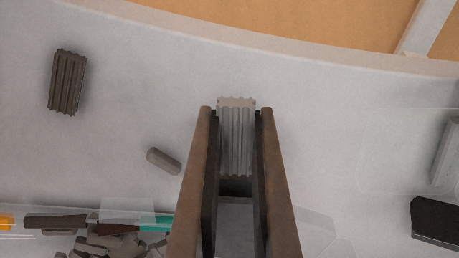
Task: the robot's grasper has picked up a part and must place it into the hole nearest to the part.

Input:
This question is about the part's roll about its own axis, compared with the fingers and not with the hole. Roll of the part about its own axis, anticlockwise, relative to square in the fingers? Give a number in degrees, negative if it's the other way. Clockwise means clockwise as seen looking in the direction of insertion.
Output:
-3
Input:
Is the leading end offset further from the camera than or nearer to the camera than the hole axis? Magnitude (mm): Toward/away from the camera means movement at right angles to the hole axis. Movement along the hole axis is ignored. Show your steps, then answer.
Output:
Leading end at [235, 169], hole at [235, 188]
Gap along the axis ≈ 7.3 mm
Pushed straight in, it lands at [235, 182]
Its miss has a component of 5.8 px further from the camera
Scale that way ≈ 1.69 px/mm
Offset = 5.8 / 1.69 = 3.4 mm
Answer: Further, 3.4 mm
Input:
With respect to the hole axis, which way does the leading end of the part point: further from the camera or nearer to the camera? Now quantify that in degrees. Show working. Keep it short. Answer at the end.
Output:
Leading end at [235, 169]
30 mm back along its center line: [235, 115]
If it were straight, that would be at [234, 111]
The difference has a component of 3.6 px nearer to the camera
At about 1.56 px/mm, that's 3.6 / 1.56 = 2.3 mm
Its tail end leans asin(2.3 / 30) = 4° that way, so its leading end points further from the camera
Answer: Further, 4°
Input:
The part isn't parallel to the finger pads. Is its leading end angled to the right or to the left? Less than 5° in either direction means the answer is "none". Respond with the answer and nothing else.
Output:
none
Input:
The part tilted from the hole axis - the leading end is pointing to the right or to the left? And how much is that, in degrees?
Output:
Left, 1°
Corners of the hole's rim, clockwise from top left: [216, 178], [255, 180], [255, 198], [213, 195]
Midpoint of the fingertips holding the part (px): [235, 138]
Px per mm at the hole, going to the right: 2.4
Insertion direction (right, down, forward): [0.01, 0.79, 0.61]
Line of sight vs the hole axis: 44°
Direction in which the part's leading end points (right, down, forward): [0.00, 0.74, 0.67]
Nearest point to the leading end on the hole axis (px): [235, 175]
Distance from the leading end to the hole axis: 3.4 mm
